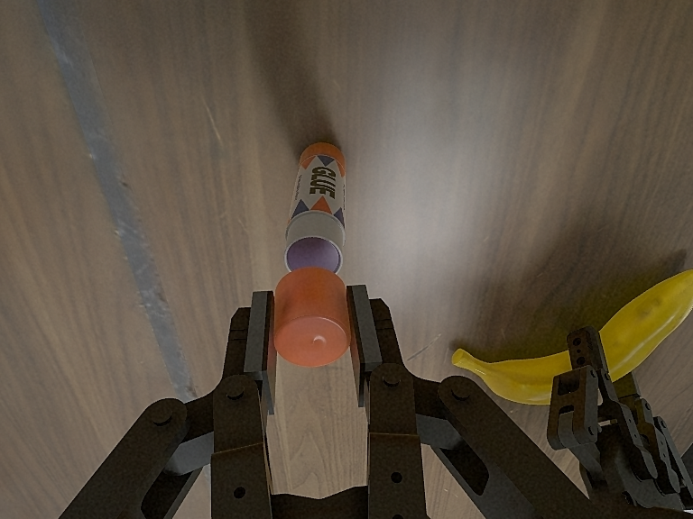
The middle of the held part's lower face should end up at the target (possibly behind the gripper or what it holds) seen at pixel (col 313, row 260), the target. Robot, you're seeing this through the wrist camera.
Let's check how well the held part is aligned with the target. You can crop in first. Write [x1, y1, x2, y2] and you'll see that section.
[240, 190, 400, 350]
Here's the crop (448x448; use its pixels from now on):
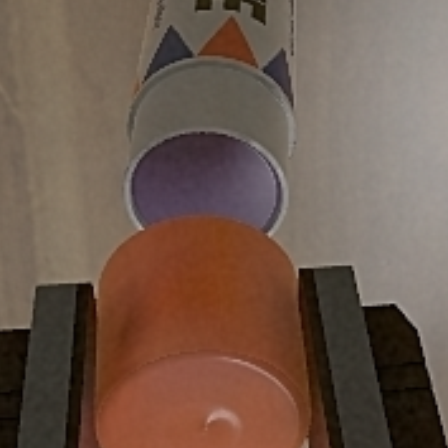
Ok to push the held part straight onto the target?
Not yet. Swing the held part's tail end 5° left, pivoting on its leading end. Then guide it straight on.
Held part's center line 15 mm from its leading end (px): (201, 371)
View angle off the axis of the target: 37°
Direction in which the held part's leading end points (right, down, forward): [-0.09, -0.59, 0.80]
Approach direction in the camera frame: [0.00, -0.59, 0.81]
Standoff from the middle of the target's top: 22 mm
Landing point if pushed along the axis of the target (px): (207, 198)
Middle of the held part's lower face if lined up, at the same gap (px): (196, 291)
